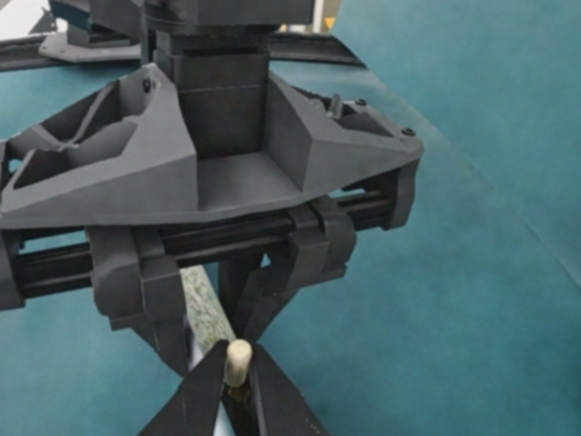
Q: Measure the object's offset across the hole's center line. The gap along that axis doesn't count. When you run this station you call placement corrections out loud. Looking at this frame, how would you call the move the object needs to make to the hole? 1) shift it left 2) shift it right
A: 2
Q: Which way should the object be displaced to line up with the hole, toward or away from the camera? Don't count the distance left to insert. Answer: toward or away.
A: toward
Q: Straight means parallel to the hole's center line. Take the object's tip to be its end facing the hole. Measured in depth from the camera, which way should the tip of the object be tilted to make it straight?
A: Toward the camera
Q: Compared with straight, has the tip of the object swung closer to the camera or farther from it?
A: farther
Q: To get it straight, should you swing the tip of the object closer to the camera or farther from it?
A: closer
